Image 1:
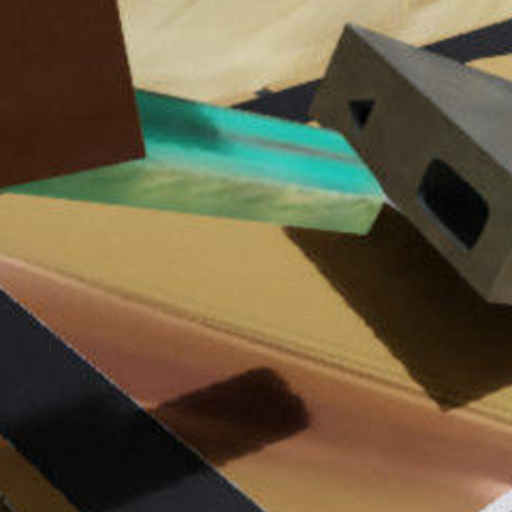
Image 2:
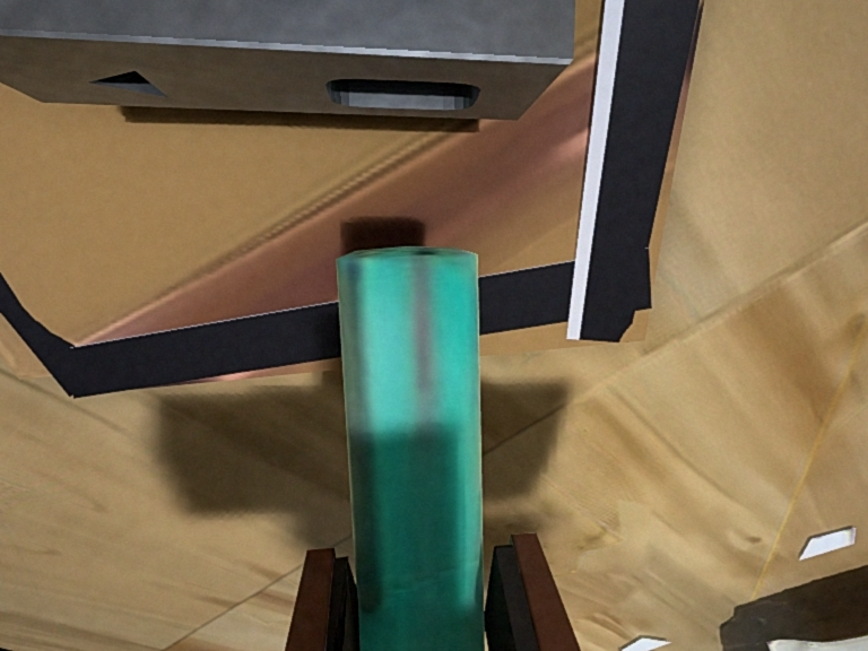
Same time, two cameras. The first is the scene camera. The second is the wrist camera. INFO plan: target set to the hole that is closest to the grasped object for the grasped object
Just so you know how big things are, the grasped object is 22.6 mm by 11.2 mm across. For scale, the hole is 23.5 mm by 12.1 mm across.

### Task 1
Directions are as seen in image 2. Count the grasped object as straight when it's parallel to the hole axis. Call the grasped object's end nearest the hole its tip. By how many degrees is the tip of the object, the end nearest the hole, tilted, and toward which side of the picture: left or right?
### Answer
2° to the left
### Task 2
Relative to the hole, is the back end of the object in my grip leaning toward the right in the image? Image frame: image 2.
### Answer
Yes
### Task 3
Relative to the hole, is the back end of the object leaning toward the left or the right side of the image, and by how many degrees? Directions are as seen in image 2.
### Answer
Toward the right side, 2 degrees
